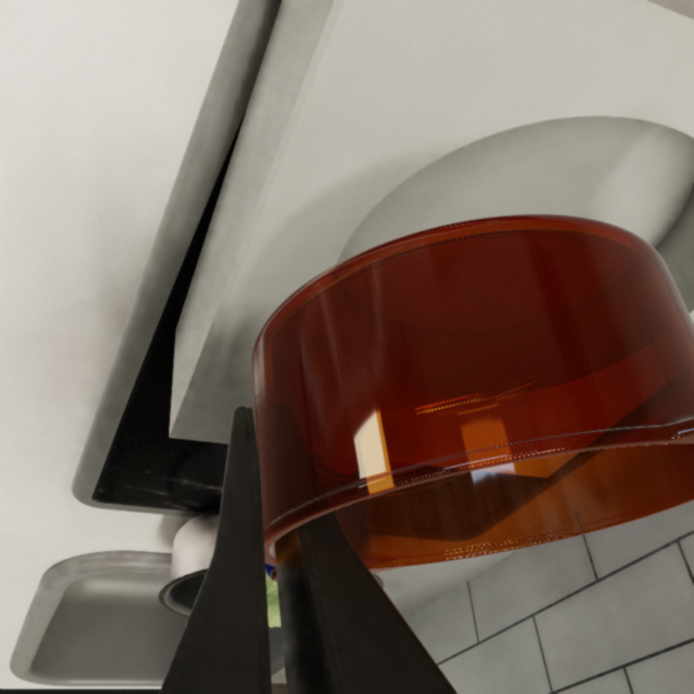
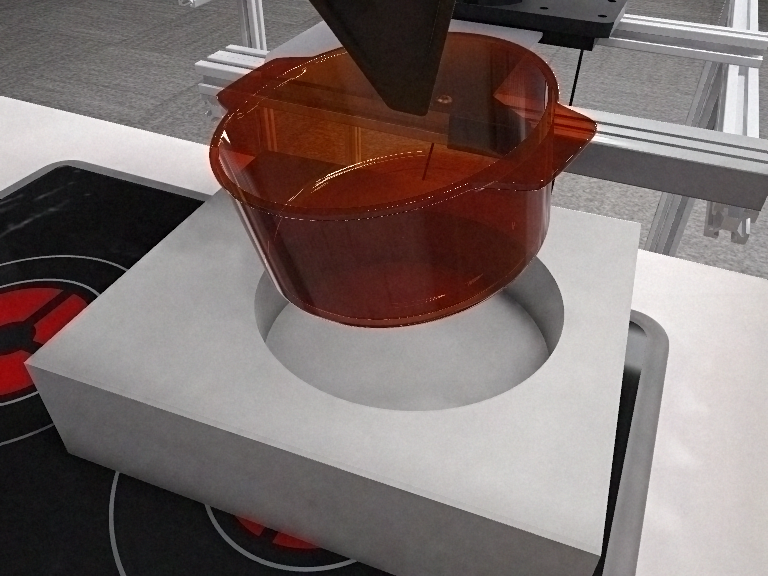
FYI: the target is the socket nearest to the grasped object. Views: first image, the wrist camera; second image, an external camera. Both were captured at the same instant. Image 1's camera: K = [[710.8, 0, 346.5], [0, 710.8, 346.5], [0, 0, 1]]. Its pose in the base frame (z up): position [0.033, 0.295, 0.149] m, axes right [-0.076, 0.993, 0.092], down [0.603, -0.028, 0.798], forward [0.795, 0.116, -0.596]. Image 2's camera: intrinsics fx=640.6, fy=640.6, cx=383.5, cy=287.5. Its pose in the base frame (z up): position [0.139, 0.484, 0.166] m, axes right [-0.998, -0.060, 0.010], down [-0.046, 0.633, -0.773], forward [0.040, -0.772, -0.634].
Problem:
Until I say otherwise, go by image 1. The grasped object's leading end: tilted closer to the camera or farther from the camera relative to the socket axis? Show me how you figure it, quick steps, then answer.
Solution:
Leading end at (452, 328)
30 mm back along its center line: (487, 474)
If it were straight, that would be at (483, 463)
The difference has a component of 15.4 px farther from the camera
At about 2.49 px/mm, that's 15.4 / 2.49 = 6.2 mm
Its back end leans asin(6.2 / 30) = 12° that way, so its leading end points closer to the camera
=> closer
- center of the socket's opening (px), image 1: (528, 288)
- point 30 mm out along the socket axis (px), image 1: (569, 411)
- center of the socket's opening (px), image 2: (408, 291)
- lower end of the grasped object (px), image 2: (404, 229)
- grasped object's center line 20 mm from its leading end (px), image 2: (391, 170)
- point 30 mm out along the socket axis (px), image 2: (412, 196)
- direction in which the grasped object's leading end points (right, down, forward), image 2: [0.19, 0.72, 0.67]
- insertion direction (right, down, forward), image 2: [-0.01, 0.77, 0.63]
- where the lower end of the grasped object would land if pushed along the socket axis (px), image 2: (403, 253)
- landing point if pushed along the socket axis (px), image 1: (445, 296)
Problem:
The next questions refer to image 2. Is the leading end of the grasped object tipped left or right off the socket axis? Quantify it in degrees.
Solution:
11° right
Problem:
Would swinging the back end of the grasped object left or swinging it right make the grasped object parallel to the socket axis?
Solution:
right
